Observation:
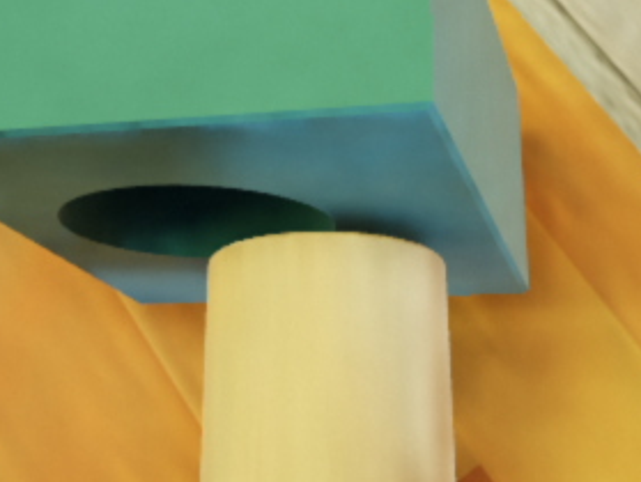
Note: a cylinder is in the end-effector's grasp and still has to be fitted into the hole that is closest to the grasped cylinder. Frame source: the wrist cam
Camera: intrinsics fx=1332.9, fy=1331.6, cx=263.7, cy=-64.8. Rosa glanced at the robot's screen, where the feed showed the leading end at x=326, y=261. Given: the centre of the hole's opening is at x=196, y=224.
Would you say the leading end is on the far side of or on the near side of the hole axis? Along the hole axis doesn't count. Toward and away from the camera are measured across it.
far side
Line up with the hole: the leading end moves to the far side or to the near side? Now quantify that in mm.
4.2 mm to the near side
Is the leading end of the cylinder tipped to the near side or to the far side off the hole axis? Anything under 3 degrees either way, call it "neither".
neither
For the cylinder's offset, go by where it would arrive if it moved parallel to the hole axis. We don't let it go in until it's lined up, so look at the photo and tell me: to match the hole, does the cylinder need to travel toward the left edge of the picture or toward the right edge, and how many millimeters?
Toward the left edge, 15.9 mm
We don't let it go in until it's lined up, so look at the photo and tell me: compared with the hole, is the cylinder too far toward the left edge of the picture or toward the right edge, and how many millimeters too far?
Toward the right edge, 15.9 mm
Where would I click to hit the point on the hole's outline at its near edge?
x=191, y=185
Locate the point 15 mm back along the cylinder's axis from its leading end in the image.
x=326, y=389
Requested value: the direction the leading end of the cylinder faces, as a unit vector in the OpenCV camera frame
[0.02, -0.88, 0.47]
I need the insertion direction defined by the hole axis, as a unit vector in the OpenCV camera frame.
[0.03, -0.89, 0.45]
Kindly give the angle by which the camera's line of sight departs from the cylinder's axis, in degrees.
75.7
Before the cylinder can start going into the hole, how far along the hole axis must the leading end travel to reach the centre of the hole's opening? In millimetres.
2.9 mm
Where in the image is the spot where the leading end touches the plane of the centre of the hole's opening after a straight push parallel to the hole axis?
x=326, y=238
